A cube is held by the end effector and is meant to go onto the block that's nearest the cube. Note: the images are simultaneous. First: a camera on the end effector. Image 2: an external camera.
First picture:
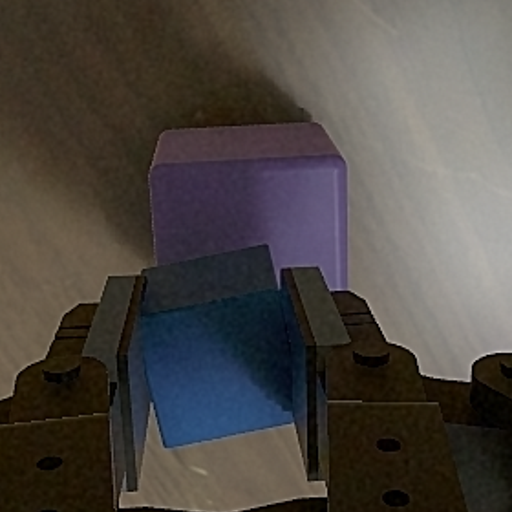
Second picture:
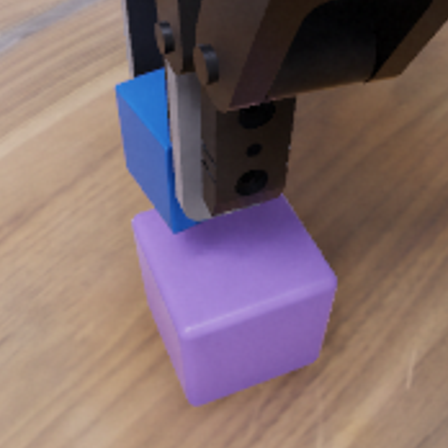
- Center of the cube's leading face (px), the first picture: (217, 314)
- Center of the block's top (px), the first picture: (252, 257)
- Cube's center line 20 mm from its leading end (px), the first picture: (219, 359)
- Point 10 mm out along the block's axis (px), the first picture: (254, 273)
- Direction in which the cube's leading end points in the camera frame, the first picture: [-0.04, -0.28, 0.96]
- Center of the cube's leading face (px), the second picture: (196, 180)
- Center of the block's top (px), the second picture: (230, 244)
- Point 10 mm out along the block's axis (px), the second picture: (230, 217)
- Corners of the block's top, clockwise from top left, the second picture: (130, 213), (270, 171), (340, 279), (181, 335)
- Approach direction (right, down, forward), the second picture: [-0.01, 0.55, 0.83]
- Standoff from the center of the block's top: 17.2 mm
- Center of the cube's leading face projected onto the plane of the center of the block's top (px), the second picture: (199, 228)
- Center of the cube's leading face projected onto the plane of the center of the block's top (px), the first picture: (216, 282)
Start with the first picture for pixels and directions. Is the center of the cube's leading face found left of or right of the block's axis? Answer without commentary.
Left
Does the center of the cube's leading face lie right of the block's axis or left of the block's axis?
Left
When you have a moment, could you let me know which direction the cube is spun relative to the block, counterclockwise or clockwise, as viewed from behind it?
Counterclockwise
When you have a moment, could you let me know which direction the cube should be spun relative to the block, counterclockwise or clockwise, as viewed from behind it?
Clockwise
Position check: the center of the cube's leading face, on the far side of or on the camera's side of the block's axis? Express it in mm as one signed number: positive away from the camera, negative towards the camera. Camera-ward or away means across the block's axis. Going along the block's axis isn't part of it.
5.2
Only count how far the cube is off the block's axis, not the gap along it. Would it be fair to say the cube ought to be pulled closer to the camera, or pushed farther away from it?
pulled
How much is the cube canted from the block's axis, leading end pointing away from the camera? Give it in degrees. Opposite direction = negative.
1
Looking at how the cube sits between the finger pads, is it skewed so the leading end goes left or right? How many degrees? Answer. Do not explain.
0°
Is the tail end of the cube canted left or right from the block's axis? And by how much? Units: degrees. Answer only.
Right, 1°
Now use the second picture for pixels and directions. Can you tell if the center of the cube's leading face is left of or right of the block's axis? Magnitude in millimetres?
Left, 7.7 mm
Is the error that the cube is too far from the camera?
Yes
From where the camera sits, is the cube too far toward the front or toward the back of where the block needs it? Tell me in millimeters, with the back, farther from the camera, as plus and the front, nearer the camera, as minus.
+5.5 mm
